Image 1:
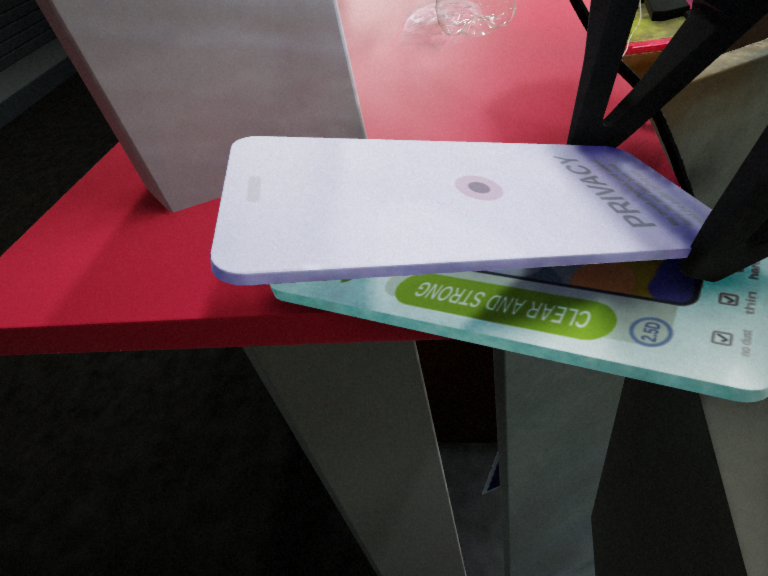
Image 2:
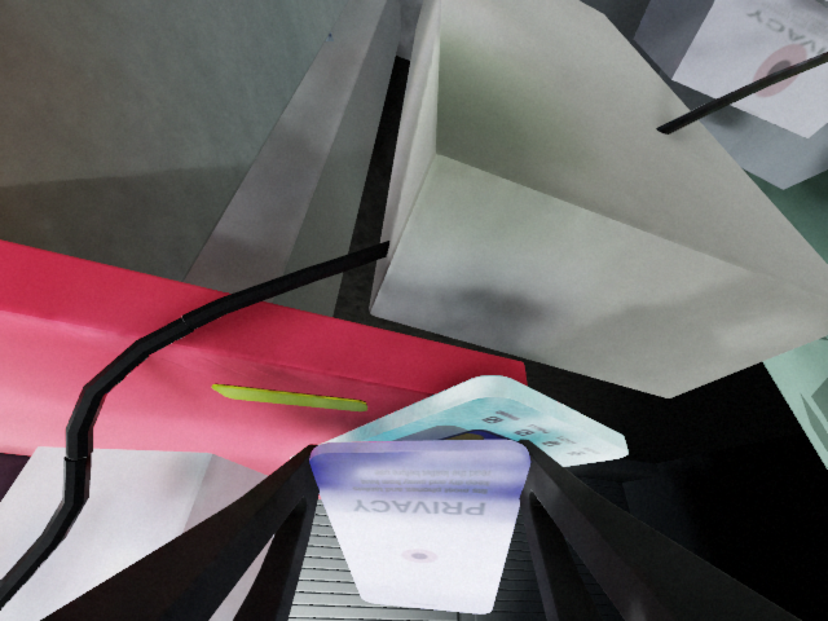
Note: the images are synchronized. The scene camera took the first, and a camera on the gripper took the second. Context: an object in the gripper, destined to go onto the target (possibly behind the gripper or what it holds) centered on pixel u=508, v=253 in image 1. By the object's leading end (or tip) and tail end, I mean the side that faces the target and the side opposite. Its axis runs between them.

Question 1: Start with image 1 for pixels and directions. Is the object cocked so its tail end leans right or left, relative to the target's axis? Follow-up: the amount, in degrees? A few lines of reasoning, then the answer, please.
Leading end at [476, 199]
10 mm back along its center line: [485, 169]
If it were straight, that would be at [474, 170]
The difference has a component of 10.8 px right
At about 3.58 px/mm, that's 10.8 / 3.58 = 3.0 mm
Its tail end leans asin(3.0 / 10) = 17° that way, so its leading end points left
Answer: right, 17°

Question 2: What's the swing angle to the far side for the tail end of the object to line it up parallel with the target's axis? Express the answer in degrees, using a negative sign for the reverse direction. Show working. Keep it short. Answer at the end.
If it were straight, the object would be seen about 55° from end-on
It's seen about 62° from end-on
Its tail end leans 62 - 55 = 7° to the far side, so its leading end points to the near side
Answer: -7

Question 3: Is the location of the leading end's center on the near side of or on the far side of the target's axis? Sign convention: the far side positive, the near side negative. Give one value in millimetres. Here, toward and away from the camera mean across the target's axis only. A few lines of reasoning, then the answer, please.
Image 1: leading end at [476, 199], target at [508, 253]
Image 2: leading end at [421, 545], target at [416, 466]
Let g be the gap along the axis, d the offset away from image 1's camera, and s the offset to the right in image 1
s ≈ -9.2 mm
In image 1 it looks 16.2 mm out along the axis: 0.76 g + 0.65 d + 0.02 s = 16.2
In image 2 it looks 3.5 mm across the axis (right is positive): -0.95 d + 0.31 s = 3.5
Solving: g = 27.3 mm, d = -6.7 mm
Answer: -6.7
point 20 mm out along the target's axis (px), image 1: [508, 204]
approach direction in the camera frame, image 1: [0.18, 0.71, 0.68]
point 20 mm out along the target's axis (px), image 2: [413, 521]
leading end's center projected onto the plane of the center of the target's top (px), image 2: [423, 471]
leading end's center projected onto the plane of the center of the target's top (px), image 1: [481, 267]

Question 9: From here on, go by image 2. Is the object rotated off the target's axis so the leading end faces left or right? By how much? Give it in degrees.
0°

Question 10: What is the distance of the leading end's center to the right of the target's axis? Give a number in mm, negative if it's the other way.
3.4

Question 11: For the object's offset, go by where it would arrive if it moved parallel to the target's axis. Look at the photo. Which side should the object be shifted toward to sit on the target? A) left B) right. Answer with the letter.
A
